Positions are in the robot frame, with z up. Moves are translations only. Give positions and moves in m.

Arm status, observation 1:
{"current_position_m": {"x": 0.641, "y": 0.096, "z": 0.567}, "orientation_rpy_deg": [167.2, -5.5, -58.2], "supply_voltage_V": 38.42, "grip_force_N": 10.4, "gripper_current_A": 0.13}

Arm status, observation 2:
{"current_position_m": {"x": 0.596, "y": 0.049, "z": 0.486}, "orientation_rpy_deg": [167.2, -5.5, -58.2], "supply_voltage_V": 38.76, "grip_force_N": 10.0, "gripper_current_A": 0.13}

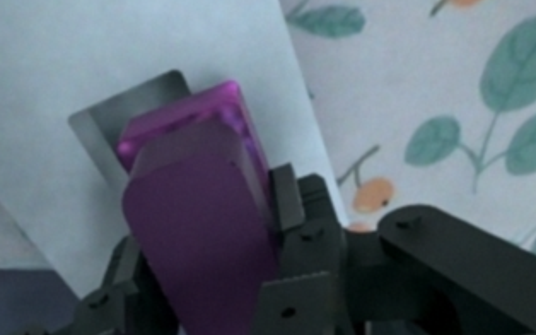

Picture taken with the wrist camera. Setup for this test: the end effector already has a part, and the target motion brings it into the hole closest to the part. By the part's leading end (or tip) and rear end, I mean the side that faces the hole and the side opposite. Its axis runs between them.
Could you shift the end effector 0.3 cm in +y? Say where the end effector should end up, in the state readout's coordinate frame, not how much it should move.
{"x": 0.596, "y": 0.052, "z": 0.486}
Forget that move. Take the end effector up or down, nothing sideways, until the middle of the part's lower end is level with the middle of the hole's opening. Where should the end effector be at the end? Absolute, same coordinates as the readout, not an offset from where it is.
{"x": 0.596, "y": 0.049, "z": 0.471}
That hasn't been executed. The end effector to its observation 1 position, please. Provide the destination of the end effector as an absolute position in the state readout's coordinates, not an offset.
{"x": 0.641, "y": 0.096, "z": 0.567}
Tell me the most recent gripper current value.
0.13 A
